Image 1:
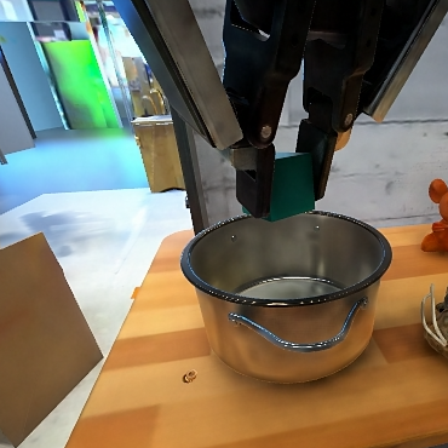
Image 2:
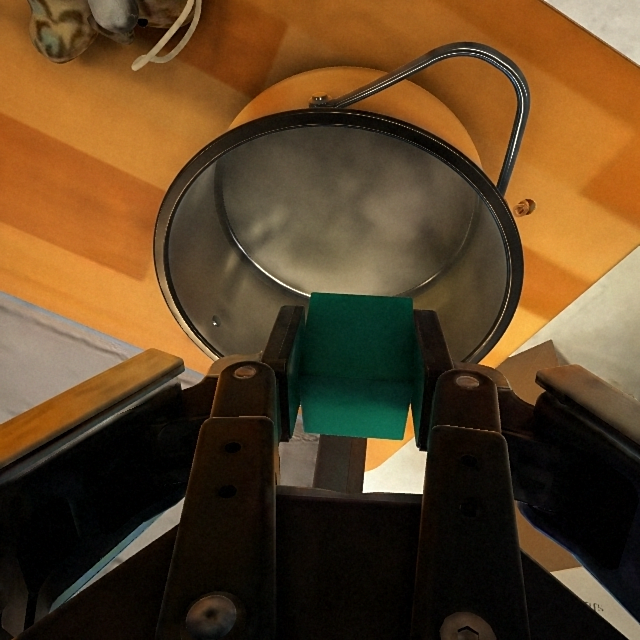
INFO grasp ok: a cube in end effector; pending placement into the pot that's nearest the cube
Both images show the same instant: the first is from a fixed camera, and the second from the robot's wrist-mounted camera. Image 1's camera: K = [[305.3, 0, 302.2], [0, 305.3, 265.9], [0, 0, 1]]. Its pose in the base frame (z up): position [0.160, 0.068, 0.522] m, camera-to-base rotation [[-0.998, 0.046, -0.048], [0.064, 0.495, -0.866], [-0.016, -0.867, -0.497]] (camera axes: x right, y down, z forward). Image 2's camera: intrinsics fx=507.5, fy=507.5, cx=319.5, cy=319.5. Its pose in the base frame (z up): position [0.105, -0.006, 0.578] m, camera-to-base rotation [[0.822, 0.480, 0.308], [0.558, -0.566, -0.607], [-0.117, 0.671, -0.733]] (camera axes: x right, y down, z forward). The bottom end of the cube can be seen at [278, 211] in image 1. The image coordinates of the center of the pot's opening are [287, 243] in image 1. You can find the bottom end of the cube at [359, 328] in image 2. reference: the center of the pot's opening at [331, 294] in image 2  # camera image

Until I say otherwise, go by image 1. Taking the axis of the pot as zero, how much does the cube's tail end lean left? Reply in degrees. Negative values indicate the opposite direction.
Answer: 4

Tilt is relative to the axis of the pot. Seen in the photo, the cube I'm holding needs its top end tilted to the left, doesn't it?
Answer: No

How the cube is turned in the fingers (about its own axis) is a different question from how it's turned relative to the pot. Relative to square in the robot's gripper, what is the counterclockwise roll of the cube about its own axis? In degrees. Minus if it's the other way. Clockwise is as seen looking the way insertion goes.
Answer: 0

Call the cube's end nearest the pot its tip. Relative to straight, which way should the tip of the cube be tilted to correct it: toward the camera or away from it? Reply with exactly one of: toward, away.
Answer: away

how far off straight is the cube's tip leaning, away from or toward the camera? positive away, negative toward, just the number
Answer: -4°

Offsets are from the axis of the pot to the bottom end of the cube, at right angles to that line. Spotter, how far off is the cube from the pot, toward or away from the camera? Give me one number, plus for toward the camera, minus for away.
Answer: +13.8 mm

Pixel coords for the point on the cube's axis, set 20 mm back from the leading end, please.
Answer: [273, 174]

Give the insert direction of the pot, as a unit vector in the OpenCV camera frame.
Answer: [0.02, 0.87, 0.50]

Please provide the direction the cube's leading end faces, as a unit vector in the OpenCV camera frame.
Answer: [0.09, 0.90, 0.43]

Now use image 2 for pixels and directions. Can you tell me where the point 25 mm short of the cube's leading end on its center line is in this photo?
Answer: [354, 397]

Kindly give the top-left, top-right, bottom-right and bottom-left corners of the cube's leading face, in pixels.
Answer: [310, 290], [413, 296], [403, 361], [314, 355]

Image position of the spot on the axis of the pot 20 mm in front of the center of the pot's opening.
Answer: [325, 332]

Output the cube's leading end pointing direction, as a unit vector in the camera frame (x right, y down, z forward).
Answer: [0.11, -0.74, 0.66]

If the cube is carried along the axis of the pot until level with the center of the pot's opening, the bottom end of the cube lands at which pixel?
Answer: [364, 276]

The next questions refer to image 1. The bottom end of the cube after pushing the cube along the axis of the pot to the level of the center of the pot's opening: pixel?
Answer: [280, 253]

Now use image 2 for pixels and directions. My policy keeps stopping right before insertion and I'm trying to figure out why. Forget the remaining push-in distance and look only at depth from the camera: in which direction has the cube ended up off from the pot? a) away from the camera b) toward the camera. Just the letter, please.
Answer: b

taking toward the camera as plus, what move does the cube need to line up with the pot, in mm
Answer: -9.8 mm
